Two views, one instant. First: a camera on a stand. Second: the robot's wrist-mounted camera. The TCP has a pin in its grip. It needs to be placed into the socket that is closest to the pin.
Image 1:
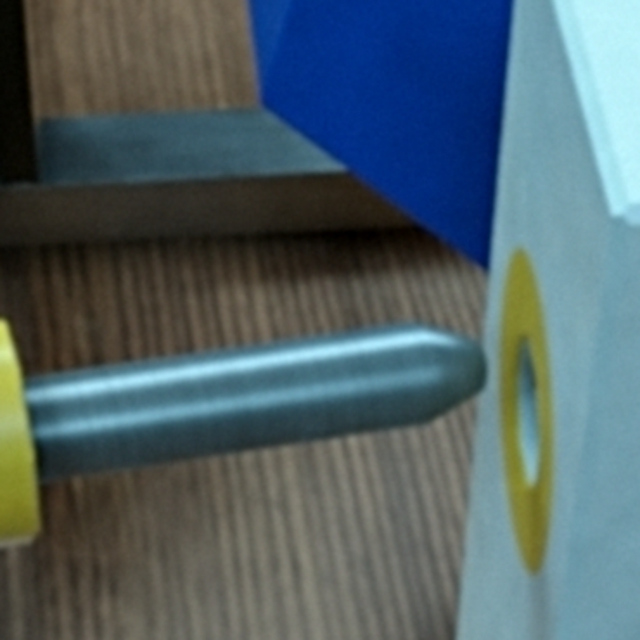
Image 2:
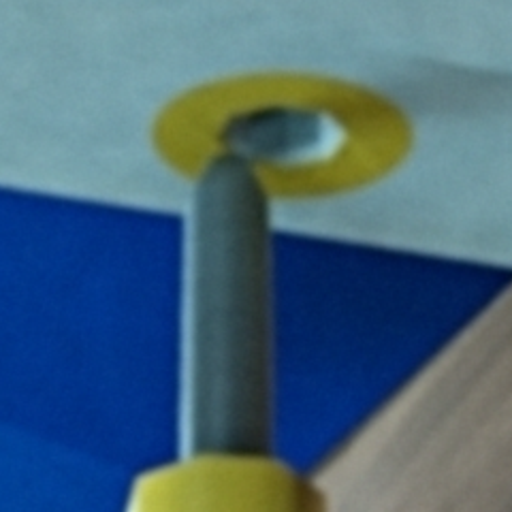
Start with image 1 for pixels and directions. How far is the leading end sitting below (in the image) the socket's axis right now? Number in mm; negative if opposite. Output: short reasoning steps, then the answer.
Leading end at (481, 364), socket at (525, 411)
Gap along the axis ≈ 3.8 mm
Pushed straight in, it lands at (531, 362)
Its miss has a component of 48.7 px toward the top of the picture
Scale that way ≈ 12.8 px/mm
Offset = 48.7 / 12.8 = 3.8 mm
Answer: -3.8
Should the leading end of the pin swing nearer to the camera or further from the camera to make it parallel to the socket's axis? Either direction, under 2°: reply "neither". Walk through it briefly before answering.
If it were straight, the pin would be seen about 82° from end-on
It's seen about 74° from end-on
Its back end leans 82 - 74 = 8° nearer to the camera, so its leading end points further from the camera
Answer: nearer
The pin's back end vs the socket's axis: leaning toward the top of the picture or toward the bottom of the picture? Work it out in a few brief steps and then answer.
Leading end at (481, 364)
30 mm back along its center line: (101, 420)
If it were straight, that would be at (94, 385)
The difference has a component of 36.2 px toward the bottom of the picture
At about 13.08 px/mm, that's 36.2 / 13.08 = 2.8 mm
Its back end leans asin(2.8 / 30) = 5° that way, so its leading end points toward the top of the picture
Answer: down
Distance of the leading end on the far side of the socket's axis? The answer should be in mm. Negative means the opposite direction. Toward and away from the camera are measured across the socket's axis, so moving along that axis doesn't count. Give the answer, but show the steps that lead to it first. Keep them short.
Image 1: leading end at (481, 364), socket at (525, 411)
Image 2: leading end at (228, 163), socket at (281, 139)
Let g be the gap along the axis, d the offset away from image 1's camera, and s the offset downward in image 1
s ≈ -3.8 mm
In image 1 it looks 3.1 mm out along the axis: 0.99 g + 0.16 d = 3.1
In image 2 it looks -5.1 mm across the axis (right is positive): 0.44 d + 0.9 s = -5.1
Solving: g = 3.7 mm, d = -3.8 mm
Answer: -3.8
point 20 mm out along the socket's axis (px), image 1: (272, 424)
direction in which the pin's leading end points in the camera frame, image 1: [0.98, -0.15, 0.13]
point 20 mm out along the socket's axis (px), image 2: (279, 326)
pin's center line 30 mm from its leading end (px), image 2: (227, 437)
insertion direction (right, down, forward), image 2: [0.03, -0.85, 0.53]
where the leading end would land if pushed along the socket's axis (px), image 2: (229, 129)
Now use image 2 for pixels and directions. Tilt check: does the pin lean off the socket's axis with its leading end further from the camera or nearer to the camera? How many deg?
further, 9°
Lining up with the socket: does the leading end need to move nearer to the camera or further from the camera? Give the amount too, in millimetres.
further, 1.7 mm
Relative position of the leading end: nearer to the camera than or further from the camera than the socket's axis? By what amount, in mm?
nearer, 1.7 mm
